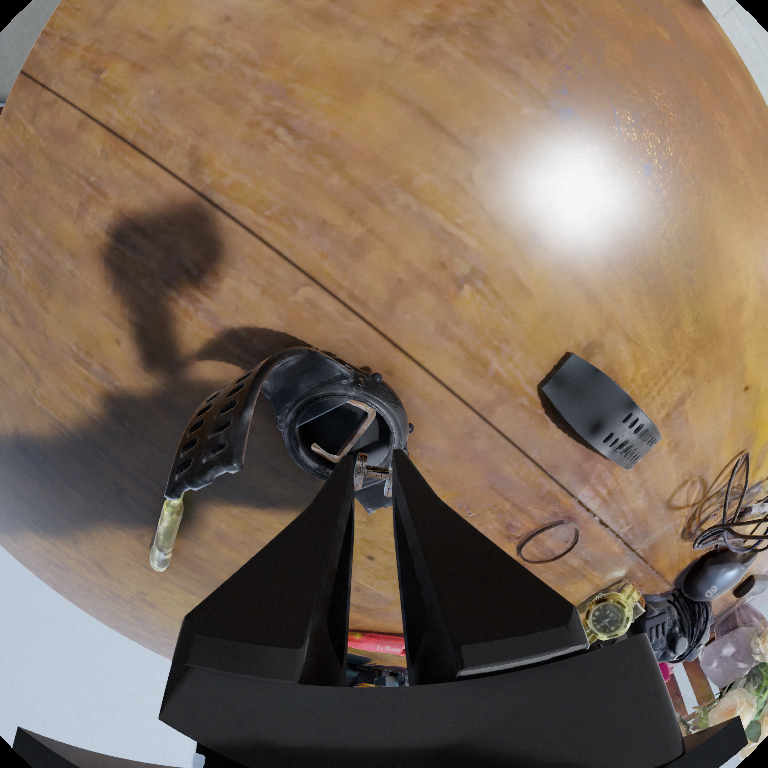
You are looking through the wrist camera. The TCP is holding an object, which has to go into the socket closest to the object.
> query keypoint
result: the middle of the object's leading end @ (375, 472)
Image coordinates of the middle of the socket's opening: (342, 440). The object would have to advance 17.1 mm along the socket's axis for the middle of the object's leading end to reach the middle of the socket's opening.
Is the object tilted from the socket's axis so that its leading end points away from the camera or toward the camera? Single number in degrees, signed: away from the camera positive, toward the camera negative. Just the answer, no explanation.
7.5
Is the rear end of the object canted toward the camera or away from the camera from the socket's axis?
Toward
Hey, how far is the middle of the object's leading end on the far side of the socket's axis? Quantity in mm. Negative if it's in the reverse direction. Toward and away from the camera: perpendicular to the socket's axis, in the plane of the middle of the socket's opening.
-1.6
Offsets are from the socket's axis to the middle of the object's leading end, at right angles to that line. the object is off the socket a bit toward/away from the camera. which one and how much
toward, 1.6 mm
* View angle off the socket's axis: 37.5°
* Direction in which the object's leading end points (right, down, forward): [-0.03, -0.35, 0.94]
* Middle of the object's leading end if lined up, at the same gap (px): (337, 471)
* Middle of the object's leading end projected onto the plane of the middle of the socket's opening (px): (376, 441)
